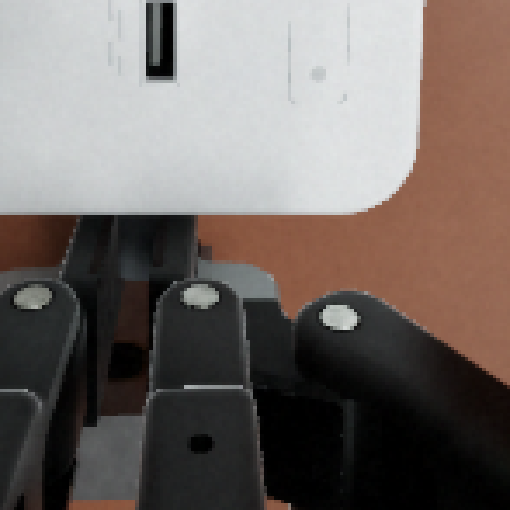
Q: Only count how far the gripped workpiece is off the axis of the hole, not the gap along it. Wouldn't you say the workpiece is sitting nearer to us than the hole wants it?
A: Yes
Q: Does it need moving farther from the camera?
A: Yes.
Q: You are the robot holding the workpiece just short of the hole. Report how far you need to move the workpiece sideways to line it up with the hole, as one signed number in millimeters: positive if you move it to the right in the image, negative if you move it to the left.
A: -4 mm
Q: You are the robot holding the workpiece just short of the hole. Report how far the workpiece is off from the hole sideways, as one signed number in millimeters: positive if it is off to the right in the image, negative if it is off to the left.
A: +4 mm
